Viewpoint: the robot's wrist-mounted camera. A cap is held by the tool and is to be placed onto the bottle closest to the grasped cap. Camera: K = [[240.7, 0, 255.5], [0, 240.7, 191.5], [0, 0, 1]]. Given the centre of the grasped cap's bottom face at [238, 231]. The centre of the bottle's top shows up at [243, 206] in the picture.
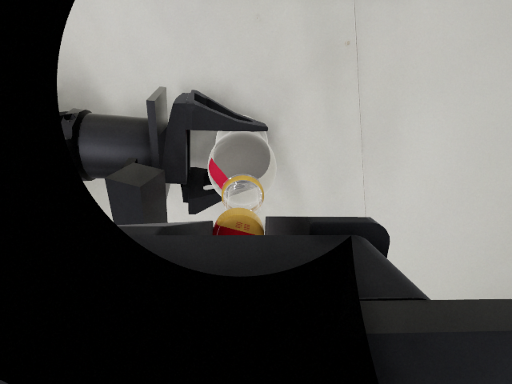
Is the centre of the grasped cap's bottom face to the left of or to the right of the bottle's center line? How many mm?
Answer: Left, 2.7 mm
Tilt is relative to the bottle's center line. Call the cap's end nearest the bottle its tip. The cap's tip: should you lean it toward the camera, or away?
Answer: toward
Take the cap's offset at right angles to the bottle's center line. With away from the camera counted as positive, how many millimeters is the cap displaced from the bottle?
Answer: 1.9 mm
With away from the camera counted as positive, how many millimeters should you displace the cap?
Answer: -1.9 mm
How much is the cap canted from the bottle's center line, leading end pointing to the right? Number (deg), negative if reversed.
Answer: -0.1
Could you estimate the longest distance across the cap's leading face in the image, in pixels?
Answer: 50 px
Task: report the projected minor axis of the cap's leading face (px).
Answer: 46 px
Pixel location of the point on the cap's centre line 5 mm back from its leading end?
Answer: [238, 234]
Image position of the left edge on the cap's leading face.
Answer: [213, 231]
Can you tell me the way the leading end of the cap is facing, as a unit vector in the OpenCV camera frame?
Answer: [-0.06, -0.24, 0.97]
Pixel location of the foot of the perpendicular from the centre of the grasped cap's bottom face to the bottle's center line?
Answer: [243, 228]
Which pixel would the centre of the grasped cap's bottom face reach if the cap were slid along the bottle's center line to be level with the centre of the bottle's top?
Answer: [239, 208]
